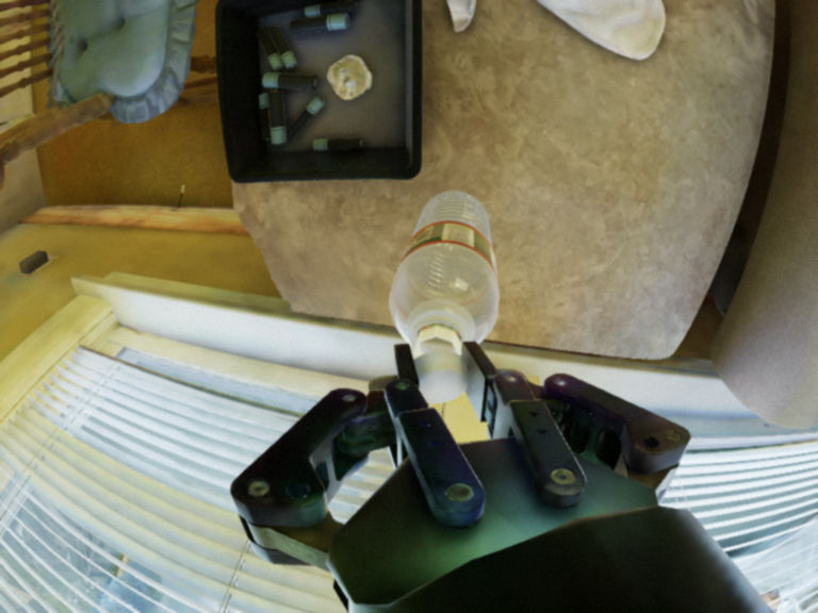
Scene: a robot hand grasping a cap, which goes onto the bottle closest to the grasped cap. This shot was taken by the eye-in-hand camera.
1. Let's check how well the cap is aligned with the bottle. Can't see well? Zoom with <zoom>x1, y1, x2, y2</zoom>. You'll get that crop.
<zoom>360, 310, 480, 430</zoom>
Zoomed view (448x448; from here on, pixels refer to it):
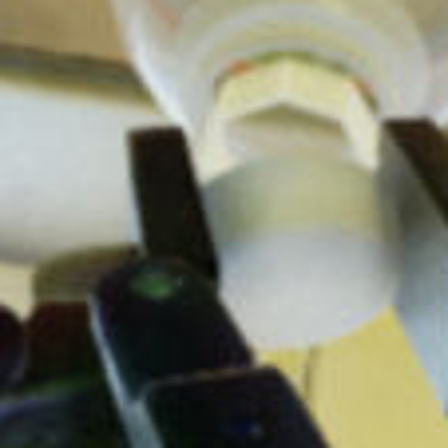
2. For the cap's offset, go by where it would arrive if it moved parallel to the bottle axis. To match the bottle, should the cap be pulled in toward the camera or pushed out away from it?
Pulled in
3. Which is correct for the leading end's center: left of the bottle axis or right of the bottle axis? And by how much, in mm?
1 mm right
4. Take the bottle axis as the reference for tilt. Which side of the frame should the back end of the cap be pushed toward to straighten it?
Left
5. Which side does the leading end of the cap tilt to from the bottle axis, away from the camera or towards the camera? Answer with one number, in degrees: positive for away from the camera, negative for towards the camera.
-11
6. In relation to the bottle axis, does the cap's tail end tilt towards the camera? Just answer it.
No
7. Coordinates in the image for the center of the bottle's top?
(287, 164)
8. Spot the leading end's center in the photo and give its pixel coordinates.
(283, 223)
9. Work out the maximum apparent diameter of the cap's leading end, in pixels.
225
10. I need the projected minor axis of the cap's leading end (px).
130
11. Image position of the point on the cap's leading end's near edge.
(299, 151)
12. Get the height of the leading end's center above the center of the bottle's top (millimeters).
7
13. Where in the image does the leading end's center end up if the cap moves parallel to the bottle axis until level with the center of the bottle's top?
(289, 186)
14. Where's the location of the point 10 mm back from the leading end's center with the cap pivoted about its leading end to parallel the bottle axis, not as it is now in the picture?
(275, 279)
